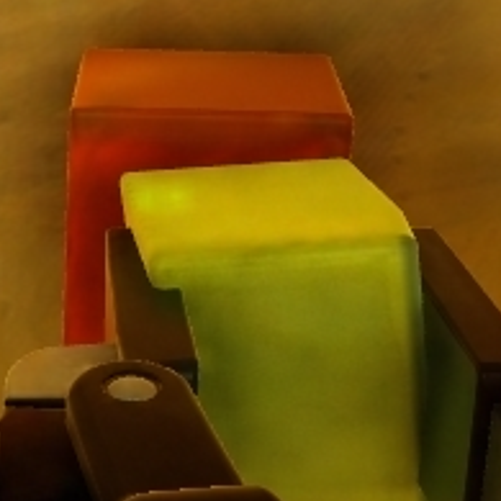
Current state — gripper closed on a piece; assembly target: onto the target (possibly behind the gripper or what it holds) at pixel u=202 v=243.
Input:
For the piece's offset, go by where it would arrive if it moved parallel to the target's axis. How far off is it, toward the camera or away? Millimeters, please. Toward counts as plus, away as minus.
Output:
-4.4 mm
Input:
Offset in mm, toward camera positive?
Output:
-4.4 mm
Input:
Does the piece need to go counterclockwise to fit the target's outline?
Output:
No
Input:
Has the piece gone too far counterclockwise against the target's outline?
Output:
Yes
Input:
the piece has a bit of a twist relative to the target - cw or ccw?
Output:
ccw
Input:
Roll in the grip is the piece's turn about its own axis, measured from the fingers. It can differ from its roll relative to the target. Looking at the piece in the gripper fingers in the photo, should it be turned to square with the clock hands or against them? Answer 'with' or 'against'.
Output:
with
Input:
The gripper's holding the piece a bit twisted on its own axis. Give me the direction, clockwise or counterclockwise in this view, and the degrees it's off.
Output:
Counterclockwise, 9°
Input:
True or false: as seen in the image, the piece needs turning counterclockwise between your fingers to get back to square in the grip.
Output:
False
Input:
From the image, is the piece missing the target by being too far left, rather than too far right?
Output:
No
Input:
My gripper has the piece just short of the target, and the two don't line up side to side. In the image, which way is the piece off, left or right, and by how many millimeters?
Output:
Right, 5.0 mm
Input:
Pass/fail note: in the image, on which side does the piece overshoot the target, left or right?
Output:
Right
